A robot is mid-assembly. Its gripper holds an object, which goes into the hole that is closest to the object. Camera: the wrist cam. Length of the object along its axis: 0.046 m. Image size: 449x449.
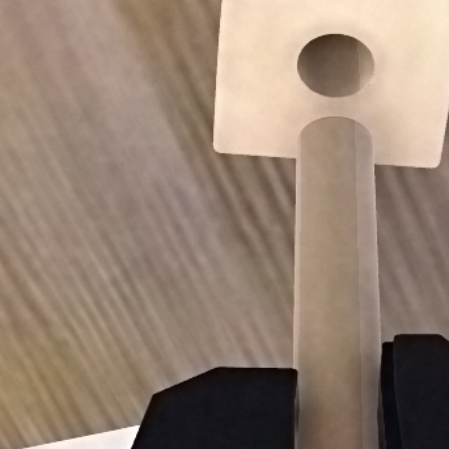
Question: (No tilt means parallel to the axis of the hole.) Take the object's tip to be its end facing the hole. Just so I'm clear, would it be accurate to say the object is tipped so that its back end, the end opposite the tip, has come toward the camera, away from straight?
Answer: No
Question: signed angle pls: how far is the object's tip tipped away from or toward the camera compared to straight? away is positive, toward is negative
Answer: -10°
